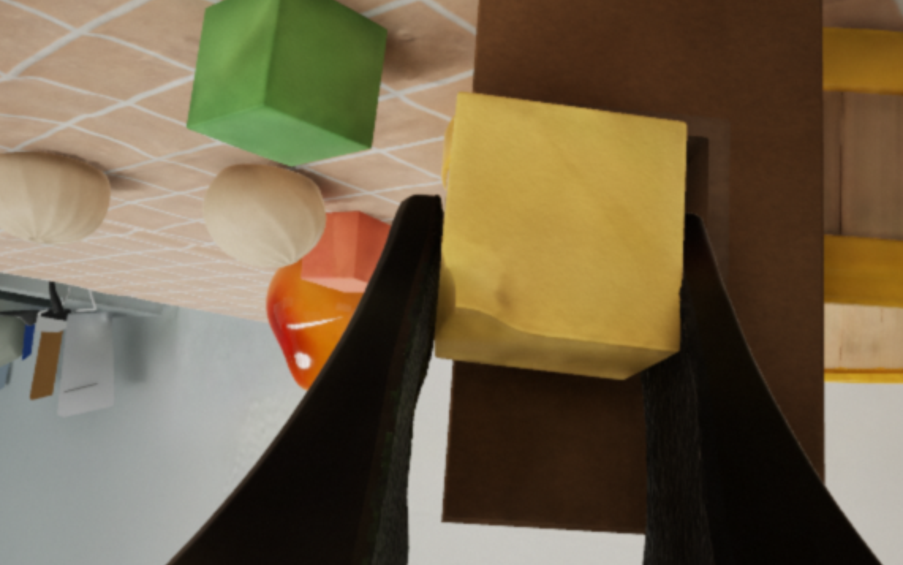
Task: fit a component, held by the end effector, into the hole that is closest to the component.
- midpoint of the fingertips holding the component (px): (545, 247)
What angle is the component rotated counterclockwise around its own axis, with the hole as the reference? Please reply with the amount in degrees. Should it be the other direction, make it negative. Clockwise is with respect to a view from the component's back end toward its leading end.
-1
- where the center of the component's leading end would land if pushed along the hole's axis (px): (534, 280)
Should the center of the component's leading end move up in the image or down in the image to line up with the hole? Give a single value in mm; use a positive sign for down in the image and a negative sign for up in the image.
-11.5
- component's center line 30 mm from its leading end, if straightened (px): (557, 237)
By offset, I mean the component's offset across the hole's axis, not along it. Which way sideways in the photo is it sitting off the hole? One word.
left
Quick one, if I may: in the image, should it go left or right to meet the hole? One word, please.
right
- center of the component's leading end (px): (536, 275)
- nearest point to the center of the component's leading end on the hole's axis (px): (616, 214)
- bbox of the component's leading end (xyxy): [433, 174, 633, 380]
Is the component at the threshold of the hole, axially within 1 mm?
no
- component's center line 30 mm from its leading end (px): (565, 225)
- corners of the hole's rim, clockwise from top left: (521, 119), (709, 134), (705, 325), (509, 311)
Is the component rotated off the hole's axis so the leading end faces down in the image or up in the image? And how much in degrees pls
down, 4 degrees
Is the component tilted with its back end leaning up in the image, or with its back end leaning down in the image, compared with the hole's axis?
up
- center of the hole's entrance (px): (611, 220)
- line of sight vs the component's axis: 16 degrees
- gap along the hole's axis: 4.6 mm
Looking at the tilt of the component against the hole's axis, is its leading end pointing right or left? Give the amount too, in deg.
left, 2 degrees
